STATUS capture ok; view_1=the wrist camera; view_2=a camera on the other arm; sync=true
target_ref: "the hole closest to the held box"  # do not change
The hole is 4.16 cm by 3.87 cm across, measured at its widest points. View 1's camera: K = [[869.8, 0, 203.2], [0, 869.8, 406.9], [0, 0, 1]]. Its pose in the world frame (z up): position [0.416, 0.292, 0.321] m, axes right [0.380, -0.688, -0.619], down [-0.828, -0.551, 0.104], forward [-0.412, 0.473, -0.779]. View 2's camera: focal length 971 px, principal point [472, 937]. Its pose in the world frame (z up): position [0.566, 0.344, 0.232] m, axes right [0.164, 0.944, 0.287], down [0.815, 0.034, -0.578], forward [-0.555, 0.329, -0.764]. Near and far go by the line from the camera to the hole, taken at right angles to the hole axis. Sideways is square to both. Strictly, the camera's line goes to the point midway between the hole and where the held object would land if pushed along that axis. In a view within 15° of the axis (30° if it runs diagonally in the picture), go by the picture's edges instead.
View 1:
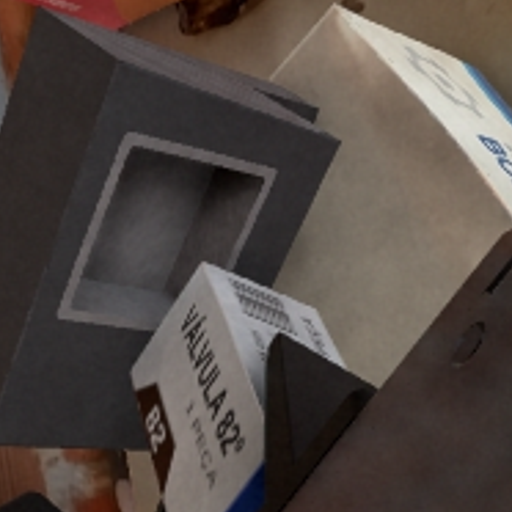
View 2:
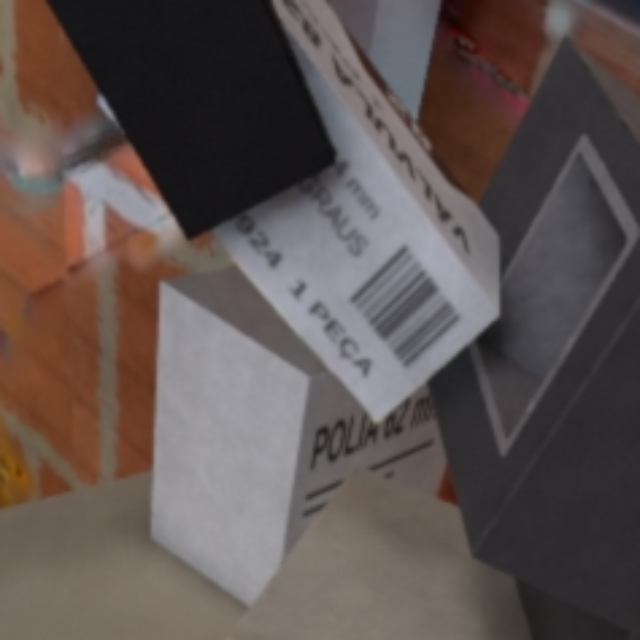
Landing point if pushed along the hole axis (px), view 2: [469, 350]

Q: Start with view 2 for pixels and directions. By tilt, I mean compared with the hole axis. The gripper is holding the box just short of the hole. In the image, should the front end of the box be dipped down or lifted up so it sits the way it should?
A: up

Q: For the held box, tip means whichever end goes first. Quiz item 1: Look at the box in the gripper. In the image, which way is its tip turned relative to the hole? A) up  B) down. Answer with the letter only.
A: B
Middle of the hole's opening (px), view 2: [542, 296]
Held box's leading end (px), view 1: [222, 340]
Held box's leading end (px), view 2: [438, 331]
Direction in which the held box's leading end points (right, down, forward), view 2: [0.63, 0.44, 0.65]

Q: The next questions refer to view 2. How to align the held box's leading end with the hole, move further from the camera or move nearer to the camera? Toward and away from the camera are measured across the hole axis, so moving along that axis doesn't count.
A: Nearer

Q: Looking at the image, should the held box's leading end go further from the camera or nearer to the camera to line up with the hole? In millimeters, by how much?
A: 24.6 mm nearer
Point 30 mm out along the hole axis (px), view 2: [409, 208]
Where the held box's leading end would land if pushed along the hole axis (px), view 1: [207, 325]

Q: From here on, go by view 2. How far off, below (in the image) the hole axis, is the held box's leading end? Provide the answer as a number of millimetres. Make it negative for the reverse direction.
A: 15.3

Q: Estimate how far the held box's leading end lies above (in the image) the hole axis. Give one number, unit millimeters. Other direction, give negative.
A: -15.3
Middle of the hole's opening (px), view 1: [169, 242]
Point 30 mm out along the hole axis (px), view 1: [236, 303]

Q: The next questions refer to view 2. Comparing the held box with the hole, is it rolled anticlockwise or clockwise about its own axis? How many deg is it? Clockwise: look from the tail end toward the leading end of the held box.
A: 6.3° clockwise
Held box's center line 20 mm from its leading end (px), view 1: [239, 385]

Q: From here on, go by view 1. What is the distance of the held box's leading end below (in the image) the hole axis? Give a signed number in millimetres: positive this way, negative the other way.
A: 8.3

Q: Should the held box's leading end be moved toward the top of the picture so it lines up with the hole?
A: Yes
